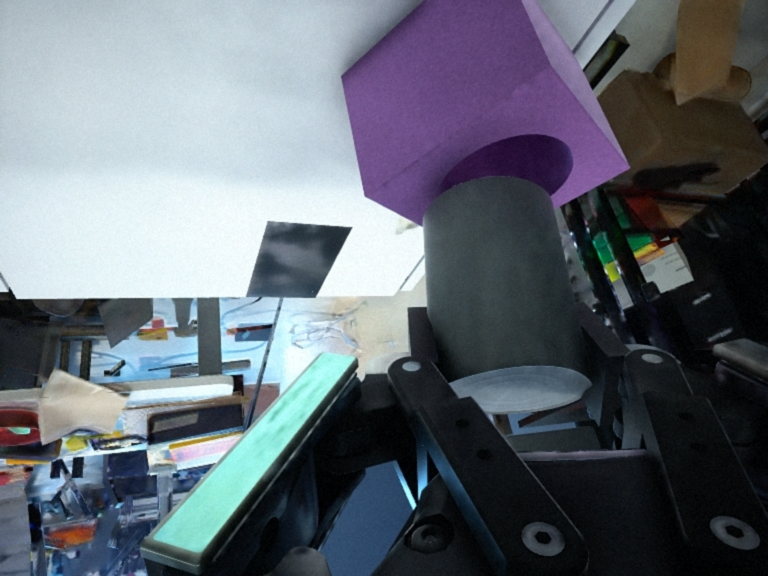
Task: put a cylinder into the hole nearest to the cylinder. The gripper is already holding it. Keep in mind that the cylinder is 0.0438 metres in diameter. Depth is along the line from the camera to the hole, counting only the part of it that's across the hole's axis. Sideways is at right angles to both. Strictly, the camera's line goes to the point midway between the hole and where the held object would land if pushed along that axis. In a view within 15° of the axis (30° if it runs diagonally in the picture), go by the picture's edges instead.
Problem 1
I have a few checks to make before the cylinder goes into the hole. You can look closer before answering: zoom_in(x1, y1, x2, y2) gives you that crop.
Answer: zoom_in(250, 20, 690, 460)
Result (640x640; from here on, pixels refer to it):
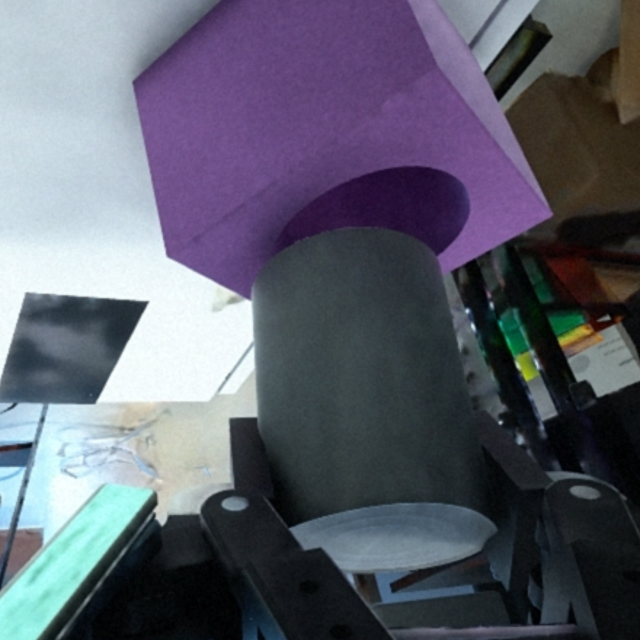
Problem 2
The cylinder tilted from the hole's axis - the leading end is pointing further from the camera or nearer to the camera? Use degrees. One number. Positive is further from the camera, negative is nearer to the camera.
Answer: 6
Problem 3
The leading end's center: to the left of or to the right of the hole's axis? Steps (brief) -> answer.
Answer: Leading end at (344, 287), hole at (370, 237)
Gap along the axis ≈ 11.5 mm
Pushed straight in, it lands at (331, 248)
Its miss has a component of 40.0 px to the left
Scale that way ≈ 4.28 px/mm
Offset = 40.0 / 4.28 = 9.3 mm
Answer: left
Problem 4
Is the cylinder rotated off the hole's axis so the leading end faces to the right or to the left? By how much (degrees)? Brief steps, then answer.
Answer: Leading end at (344, 287)
50 mm back along its center line: (372, 485)
If it were straight, that would be at (407, 486)
The difference has a component of 31.7 px to the left
At about 5.0 px/mm, that's 31.7 / 5.0 = 6.3 mm
Its rear end leans asin(6.3 / 50) = 7° that way, so its leading end points to the right
Answer: right, 7°
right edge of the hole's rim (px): (471, 201)
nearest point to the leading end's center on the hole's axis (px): (384, 276)
